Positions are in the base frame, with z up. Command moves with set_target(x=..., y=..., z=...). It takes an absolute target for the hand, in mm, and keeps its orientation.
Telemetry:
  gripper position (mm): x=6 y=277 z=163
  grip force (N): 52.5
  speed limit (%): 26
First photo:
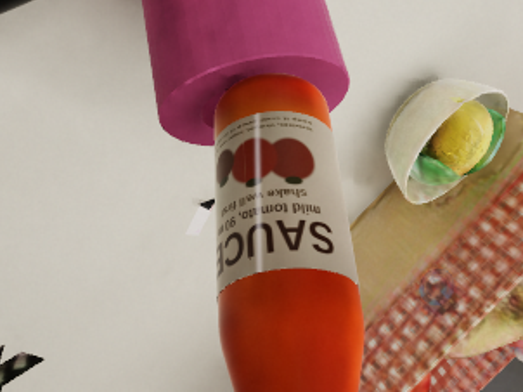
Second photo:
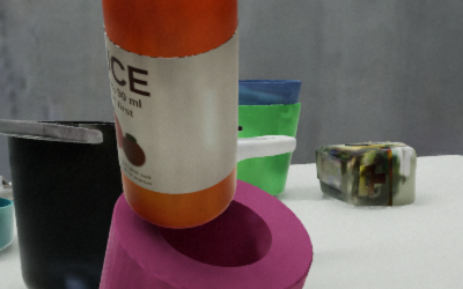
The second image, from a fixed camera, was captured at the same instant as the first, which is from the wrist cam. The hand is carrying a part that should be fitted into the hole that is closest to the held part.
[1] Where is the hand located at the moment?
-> x=6 y=277 z=163
